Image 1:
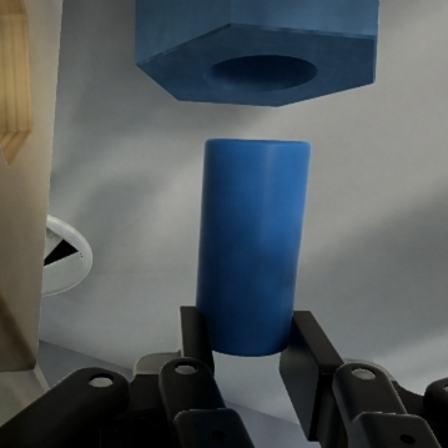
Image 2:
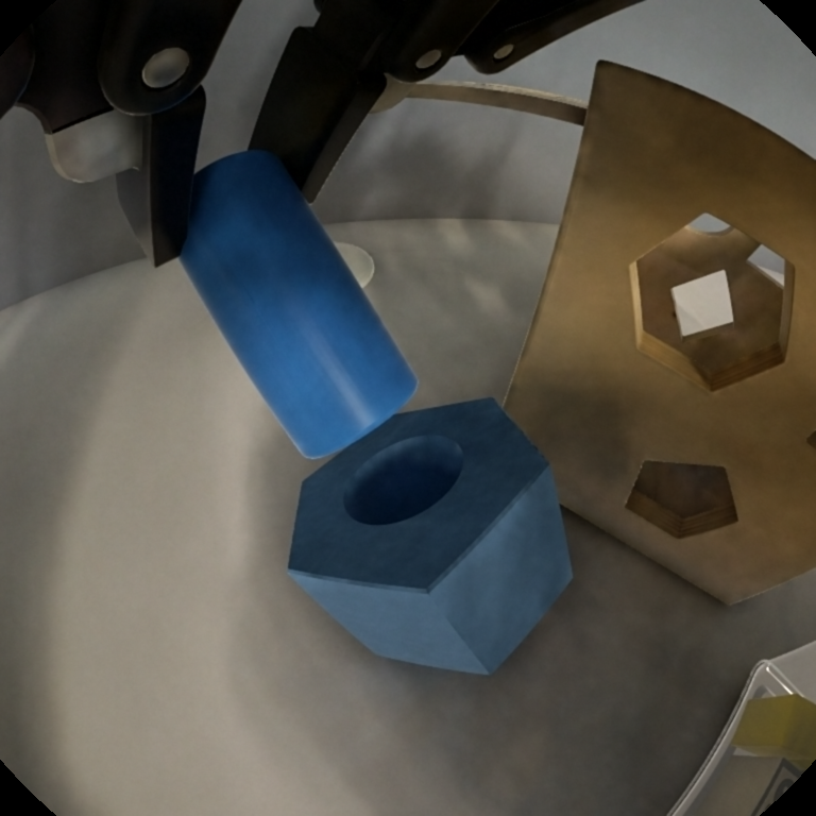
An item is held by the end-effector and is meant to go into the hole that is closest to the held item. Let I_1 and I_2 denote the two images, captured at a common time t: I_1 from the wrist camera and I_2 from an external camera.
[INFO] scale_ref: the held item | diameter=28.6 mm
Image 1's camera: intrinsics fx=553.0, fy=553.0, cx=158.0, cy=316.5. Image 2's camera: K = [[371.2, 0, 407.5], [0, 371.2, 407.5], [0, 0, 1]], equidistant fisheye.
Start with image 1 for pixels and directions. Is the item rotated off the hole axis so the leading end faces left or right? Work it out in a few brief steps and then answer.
Leading end at (257, 139)
50 mm back along its center line: (243, 316)
If it were straight, that would be at (251, 324)
The difference has a component of 8.8 px left
At about 3.52 px/mm, that's 8.8 / 3.52 = 2.5 mm
Its back end leans asin(2.5 / 50) = 3° that way, so its leading end points right
Answer: right
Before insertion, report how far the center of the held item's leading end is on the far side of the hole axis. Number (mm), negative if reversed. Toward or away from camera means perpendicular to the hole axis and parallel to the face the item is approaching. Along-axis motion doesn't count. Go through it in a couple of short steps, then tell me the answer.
Image 1: leading end at (257, 139), hole at (259, 75)
Image 2: leading end at (361, 419), hole at (401, 475)
Let g be the gap along the axis, d the offset away from image 1's camera, and s the offset to the right in image 1
s ≈ 0.1 mm
In image 1 it looks 15.8 mm out along the axis: 0.95 g + 0.3 d = 15.8
In image 2 it looks -1.5 mm across the axis (right is positive): -0.63 d - 0.77 s = -1.5
Solving: g = 15.9 mm, d = 2.3 mm
Answer: 2.3
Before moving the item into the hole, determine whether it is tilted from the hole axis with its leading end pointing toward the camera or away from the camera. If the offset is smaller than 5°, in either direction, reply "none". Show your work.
If it were straight, the item would be seen about 78° from end-on
It's seen about 90° from end-on
Its back end leans 90 - 78 = 12° away from the camera, so its leading end points toward the camera
Answer: toward
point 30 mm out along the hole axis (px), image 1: (255, 192)
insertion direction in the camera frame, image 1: [0.02, -0.99, -0.11]
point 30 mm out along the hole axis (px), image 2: (337, 358)
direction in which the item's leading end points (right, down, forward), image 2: [0.51, 0.82, 0.25]
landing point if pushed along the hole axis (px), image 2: (393, 475)
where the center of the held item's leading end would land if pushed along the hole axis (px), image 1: (259, 78)
